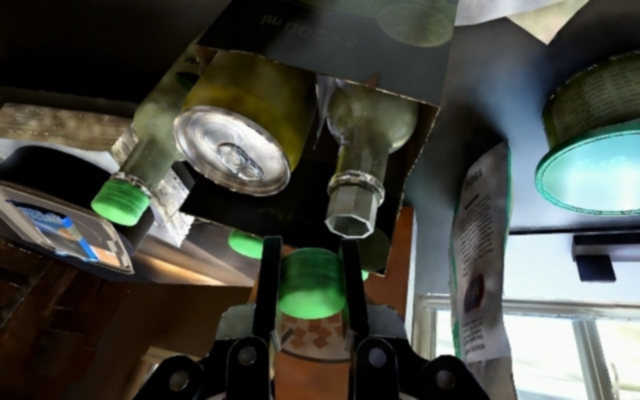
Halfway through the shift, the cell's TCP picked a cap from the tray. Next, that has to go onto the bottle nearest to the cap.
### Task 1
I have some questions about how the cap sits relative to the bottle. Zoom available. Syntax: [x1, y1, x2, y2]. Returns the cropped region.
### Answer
[240, 140, 430, 330]
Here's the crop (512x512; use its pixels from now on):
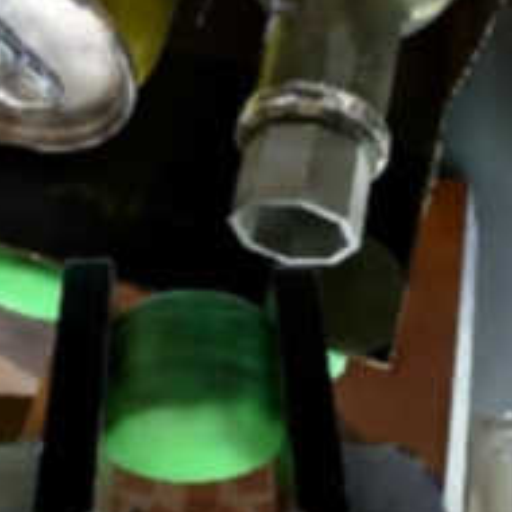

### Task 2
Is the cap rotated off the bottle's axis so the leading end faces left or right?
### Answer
Left

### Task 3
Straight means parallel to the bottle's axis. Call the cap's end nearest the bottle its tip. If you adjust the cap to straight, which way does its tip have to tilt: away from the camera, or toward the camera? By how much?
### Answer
Toward the camera, 11 degrees

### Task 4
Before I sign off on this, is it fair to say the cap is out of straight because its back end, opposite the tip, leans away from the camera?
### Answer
No

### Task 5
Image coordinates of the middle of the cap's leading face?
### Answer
(191, 334)

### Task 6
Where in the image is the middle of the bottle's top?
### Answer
(293, 234)

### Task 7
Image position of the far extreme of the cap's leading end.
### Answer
(188, 377)

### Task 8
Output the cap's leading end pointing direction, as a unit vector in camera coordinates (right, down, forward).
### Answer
[-0.02, -0.73, 0.68]

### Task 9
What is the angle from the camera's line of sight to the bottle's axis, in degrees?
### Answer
61

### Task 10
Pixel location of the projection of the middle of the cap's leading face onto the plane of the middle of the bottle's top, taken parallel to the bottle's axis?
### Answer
(220, 223)
